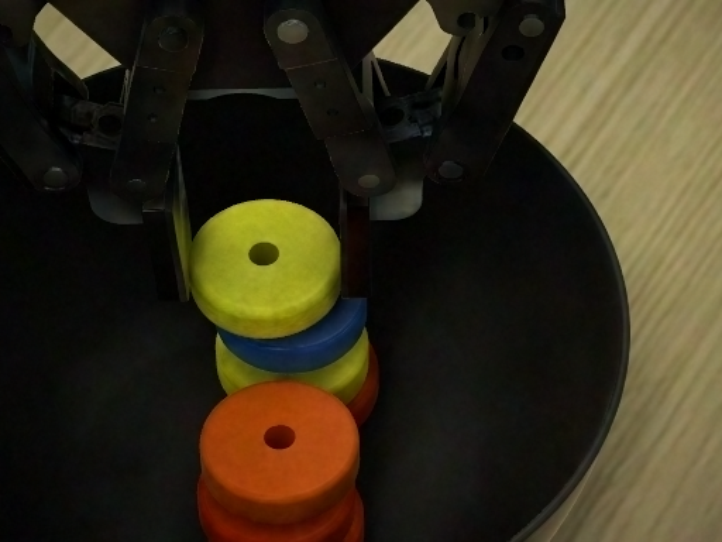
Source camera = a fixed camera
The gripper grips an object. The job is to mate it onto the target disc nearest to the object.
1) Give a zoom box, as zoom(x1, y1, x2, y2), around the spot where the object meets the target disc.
zoom(130, 182, 490, 542)
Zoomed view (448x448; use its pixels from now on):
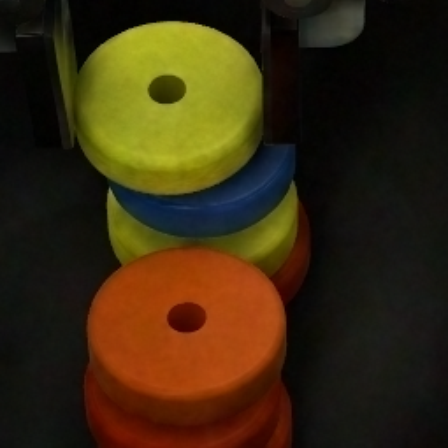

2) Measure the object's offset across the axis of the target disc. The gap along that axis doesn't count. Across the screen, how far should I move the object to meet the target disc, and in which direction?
5.4 mm to the right

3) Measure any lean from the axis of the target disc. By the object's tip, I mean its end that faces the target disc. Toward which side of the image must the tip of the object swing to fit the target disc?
Left

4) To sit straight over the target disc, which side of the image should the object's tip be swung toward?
Left
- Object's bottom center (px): [171, 123]
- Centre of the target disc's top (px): [199, 133]
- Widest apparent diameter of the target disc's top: 190 px
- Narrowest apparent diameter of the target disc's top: 146 px
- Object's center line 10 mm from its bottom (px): [168, 91]
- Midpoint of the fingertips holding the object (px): [170, 118]
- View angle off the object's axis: 39°
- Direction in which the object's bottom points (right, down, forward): [0.03, 0.63, 0.78]
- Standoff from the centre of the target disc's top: 0.50 cm
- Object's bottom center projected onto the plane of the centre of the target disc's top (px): [171, 139]
